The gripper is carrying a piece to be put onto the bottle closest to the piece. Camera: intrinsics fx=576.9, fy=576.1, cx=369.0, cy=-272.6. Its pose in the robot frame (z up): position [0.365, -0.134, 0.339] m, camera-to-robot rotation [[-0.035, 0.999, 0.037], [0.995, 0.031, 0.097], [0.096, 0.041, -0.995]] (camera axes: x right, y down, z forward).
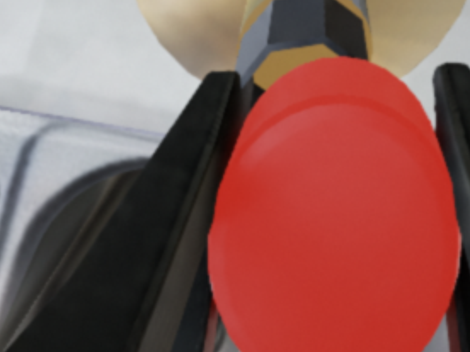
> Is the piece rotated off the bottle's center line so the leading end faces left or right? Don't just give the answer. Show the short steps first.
Leading end at [337, 165]
20 mm back along its center line: [335, 246]
If it were straight, that would be at [343, 295]
The difference has a component of 7.5 px left
At about 8.23 px/mm, that's 7.5 / 8.23 = 0.9 mm
Its back end leans asin(0.9 / 20) = 3° that way, so its leading end points right
=> right

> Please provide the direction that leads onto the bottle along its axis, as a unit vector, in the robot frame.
[0.00, 0.00, -1.00]

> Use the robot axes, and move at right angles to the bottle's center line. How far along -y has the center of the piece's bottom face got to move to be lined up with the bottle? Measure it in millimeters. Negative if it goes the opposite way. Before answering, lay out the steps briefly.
Move right ≈ -5.4 mm, along [-0.04, 1.00, 0.00]
Move farther from the camera ≈ -0.4 mm, along [1.00, 0.04, 0.00]
y: -5.4 × 1.0 + -0.4 × 0.04 = -5.4 mm
=> 5.4

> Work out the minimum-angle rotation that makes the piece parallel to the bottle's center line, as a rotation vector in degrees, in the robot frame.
[-3, 16, 0]

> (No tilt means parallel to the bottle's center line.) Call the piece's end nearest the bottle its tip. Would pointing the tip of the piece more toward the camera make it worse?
No

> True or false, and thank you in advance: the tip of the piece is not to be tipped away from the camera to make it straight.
True

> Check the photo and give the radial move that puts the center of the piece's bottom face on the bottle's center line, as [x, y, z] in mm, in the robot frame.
[-0.2, -5.4, 0.0]

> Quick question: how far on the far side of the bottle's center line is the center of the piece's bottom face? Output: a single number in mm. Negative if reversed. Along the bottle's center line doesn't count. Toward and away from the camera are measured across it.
0.4

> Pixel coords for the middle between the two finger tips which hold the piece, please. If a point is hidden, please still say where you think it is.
[338, 92]

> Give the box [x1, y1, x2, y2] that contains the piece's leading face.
[235, 54, 437, 286]

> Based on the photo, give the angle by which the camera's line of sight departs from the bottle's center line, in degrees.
36°

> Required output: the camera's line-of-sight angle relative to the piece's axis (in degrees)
23°

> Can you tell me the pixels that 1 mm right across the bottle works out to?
5.7

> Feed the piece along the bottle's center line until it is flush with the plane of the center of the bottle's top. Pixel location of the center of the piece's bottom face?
[334, 107]

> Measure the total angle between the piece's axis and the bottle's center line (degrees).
16°
